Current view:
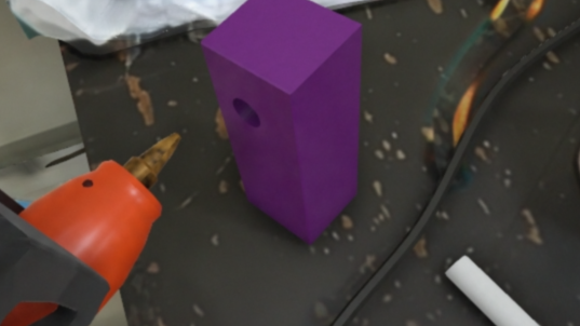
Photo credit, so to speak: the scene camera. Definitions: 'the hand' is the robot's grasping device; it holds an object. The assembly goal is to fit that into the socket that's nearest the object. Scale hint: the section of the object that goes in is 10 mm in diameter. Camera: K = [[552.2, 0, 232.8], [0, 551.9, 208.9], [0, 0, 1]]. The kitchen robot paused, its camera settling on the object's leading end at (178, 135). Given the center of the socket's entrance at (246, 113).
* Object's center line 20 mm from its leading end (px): (130, 183)
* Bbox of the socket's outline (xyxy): [232, 98, 260, 127]
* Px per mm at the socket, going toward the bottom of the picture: 3.3
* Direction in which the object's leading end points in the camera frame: [0.66, -0.72, 0.20]
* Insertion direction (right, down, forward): [0.68, -0.69, 0.26]
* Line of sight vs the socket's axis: 67 deg
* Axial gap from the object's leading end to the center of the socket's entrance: 0.0206 m
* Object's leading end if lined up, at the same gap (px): (199, 157)
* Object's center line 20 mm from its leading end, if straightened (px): (128, 181)
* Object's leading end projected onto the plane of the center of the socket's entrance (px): (225, 90)
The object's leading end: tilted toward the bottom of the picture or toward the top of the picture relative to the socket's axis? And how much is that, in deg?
2 deg up
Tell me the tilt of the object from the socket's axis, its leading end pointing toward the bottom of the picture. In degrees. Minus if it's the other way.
-2
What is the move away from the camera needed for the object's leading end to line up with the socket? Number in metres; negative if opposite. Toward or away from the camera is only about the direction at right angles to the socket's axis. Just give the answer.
-0.0004
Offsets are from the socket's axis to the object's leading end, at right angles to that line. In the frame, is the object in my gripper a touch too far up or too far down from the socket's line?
up
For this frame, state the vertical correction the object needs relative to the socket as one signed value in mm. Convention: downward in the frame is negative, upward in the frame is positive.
-9.2 mm
